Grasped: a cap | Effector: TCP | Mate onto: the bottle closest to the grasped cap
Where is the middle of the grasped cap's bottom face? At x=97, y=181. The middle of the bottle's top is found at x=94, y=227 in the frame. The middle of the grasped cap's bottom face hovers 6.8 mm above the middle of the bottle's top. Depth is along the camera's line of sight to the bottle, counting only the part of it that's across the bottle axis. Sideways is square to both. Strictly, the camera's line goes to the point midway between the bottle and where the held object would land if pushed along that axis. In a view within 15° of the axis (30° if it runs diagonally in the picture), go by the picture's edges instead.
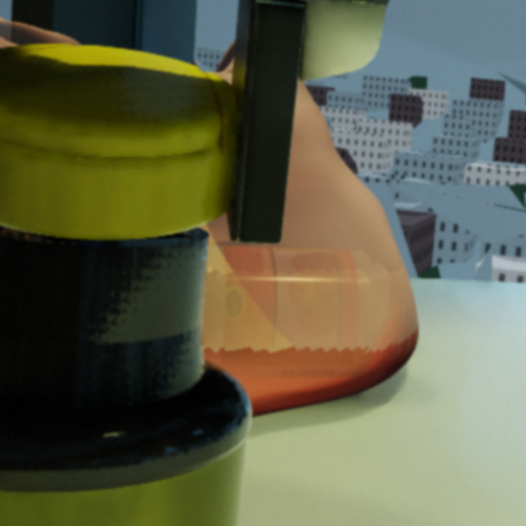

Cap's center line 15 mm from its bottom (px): x=102, y=87
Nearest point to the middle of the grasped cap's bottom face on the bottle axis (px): x=97, y=182
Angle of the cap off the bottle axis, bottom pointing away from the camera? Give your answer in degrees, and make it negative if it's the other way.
+17
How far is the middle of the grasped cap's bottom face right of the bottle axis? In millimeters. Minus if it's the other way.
0.0
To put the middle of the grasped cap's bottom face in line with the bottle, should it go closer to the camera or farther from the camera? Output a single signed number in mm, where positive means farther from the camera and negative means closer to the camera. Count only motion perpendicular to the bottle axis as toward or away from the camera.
-0.9
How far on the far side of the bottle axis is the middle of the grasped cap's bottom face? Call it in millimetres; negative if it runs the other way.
+0.9
